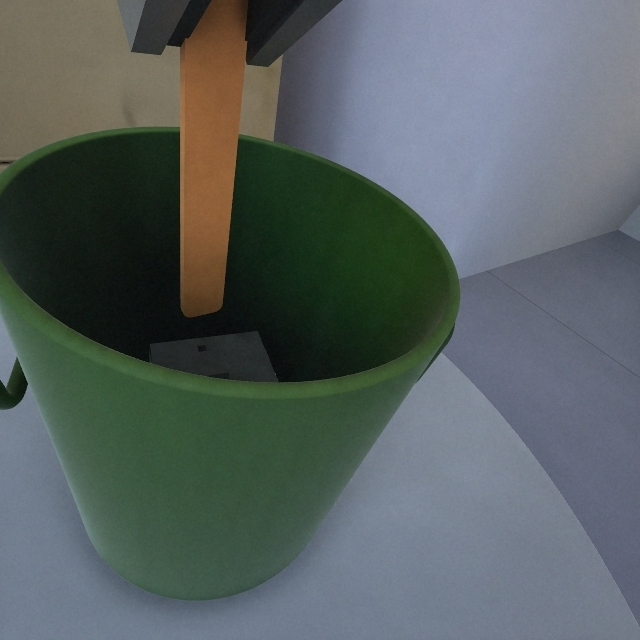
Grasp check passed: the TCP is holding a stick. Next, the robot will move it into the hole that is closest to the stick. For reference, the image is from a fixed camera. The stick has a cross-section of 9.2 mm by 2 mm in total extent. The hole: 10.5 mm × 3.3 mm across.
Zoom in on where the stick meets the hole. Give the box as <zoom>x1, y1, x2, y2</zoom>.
<zoom>70, 170, 320, 420</zoom>
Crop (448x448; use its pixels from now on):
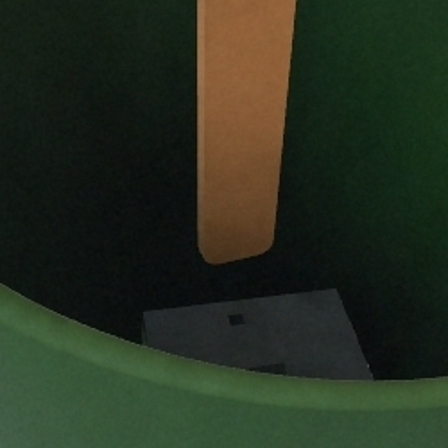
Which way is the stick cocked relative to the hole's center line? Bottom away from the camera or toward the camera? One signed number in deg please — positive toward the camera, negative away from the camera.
-1
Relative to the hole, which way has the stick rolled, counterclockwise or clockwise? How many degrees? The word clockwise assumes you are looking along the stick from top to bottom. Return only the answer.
Counterclockwise, 10°
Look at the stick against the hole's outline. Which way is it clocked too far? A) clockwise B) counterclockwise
B
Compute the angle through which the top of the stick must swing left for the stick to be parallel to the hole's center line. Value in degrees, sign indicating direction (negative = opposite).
-1
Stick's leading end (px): [235, 254]
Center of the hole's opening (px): [252, 376]
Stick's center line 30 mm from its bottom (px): [246, 41]
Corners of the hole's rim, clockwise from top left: [215, 373], [283, 362], [288, 378], [219, 390]
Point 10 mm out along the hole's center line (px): [257, 333]
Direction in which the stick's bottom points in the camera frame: [-0.23, 0.71, 0.66]
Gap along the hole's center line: 25.1 mm
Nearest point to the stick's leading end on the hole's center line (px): [265, 258]
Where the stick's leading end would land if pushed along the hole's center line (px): [227, 373]
